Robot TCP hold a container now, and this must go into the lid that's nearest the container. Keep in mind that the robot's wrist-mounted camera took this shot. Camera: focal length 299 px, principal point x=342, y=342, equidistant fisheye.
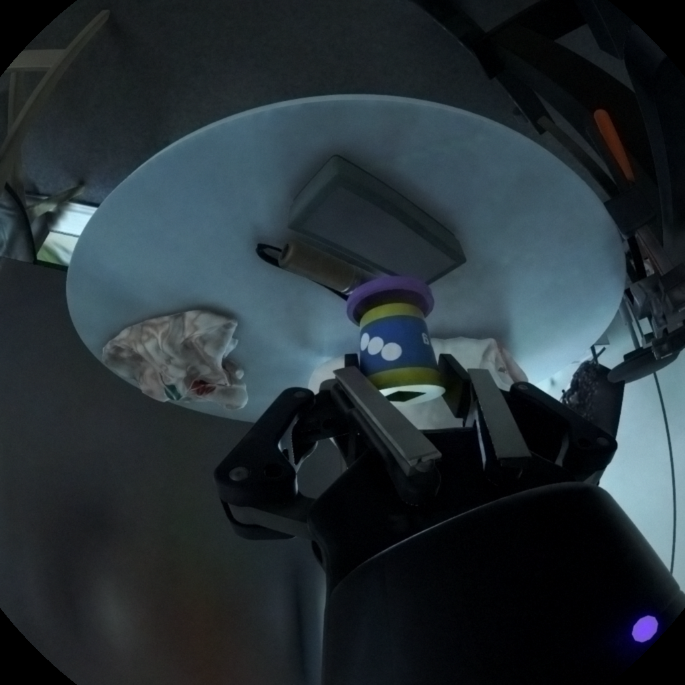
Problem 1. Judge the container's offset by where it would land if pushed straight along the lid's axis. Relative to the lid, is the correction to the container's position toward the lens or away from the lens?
Toward the lens
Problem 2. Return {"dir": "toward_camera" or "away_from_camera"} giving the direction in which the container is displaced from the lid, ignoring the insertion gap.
{"dir": "away_from_camera"}
